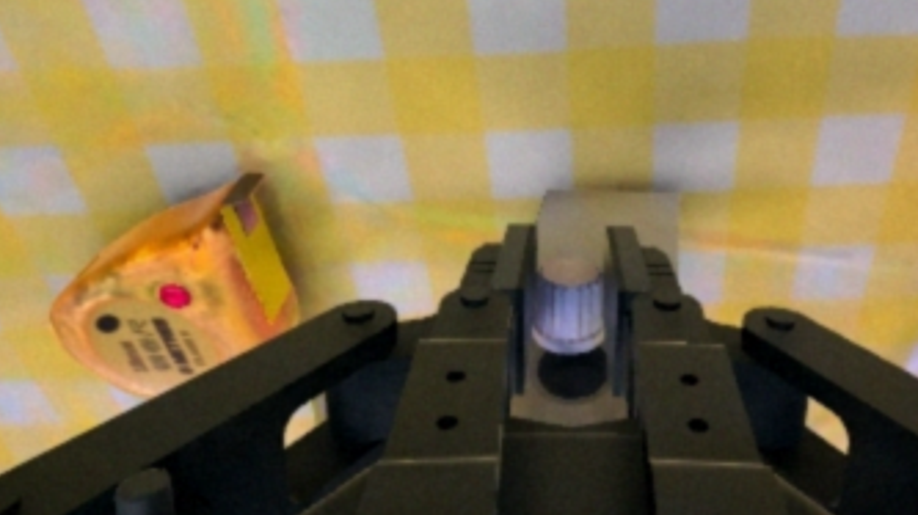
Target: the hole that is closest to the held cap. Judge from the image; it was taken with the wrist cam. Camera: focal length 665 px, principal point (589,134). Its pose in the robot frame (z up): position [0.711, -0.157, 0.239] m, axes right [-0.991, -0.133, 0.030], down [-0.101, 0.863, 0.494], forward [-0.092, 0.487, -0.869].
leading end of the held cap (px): (568,332)
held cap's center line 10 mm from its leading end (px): (569,295)
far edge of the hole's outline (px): (571,339)
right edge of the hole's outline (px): (610,363)
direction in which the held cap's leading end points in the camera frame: [-0.03, 0.96, 0.28]
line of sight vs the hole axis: 41.2 degrees
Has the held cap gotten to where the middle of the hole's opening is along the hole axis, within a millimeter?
no
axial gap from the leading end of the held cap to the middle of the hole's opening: 9.2 mm
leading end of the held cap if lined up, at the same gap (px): (571,340)
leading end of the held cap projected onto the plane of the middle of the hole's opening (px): (571,359)
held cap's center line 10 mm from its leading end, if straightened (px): (566,301)
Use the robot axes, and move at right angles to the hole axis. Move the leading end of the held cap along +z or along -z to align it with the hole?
+z
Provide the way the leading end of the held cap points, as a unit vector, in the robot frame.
[-0.10, 0.97, 0.23]
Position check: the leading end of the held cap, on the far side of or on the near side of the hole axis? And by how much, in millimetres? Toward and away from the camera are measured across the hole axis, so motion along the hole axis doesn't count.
2.7 mm to the far side
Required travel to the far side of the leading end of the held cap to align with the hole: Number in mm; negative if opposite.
-2.7
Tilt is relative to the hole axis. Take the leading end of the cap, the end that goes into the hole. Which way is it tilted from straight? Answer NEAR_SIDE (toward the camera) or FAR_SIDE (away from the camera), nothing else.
NEAR_SIDE
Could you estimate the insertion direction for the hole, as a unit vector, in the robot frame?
[-0.18, 0.98, 0.00]
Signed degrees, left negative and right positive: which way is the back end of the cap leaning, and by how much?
+5.7°
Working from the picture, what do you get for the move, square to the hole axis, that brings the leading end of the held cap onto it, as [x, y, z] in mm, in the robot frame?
[-0.6, -0.1, 2.7]
